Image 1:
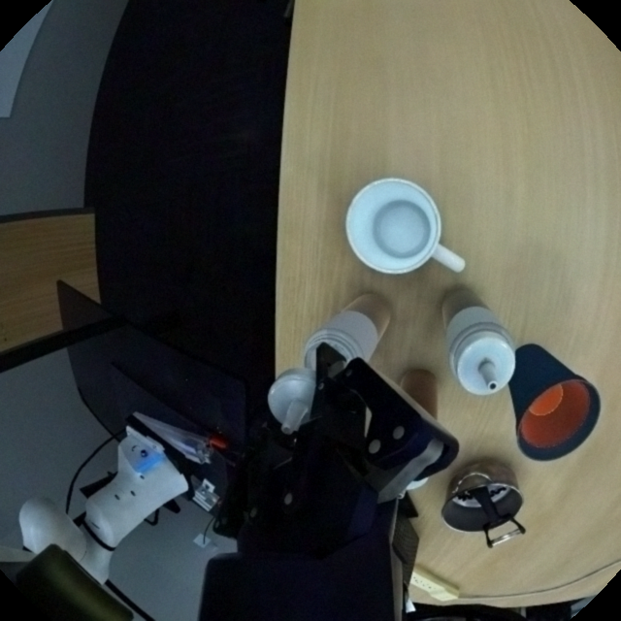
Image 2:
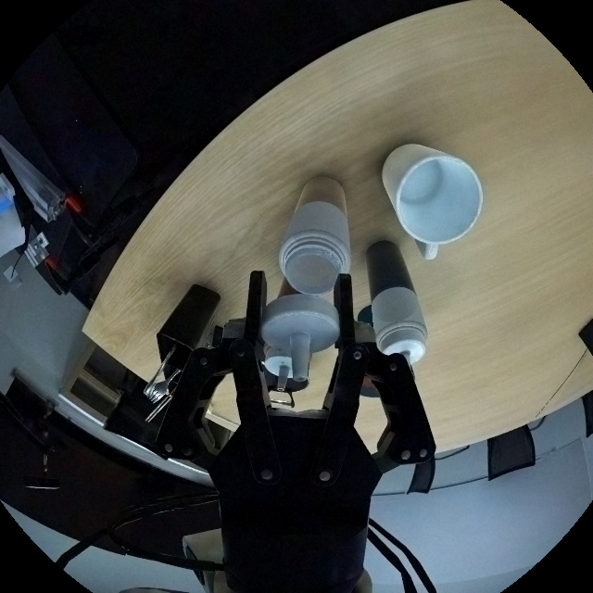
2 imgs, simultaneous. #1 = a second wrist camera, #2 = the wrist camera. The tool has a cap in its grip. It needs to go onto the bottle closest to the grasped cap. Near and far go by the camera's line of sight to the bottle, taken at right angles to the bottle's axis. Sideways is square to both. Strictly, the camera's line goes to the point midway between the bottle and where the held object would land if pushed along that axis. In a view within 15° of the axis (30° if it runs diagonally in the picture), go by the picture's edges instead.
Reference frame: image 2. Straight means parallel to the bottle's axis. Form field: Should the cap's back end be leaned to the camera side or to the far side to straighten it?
The back end should be leaned 6° to the camera side.
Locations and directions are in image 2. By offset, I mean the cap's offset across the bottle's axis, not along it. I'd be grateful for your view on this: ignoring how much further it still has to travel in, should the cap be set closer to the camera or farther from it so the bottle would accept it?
closer
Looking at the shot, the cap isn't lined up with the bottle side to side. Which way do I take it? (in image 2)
Right
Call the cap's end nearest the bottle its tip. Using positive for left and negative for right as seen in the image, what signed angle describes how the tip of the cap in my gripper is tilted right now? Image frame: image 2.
7°
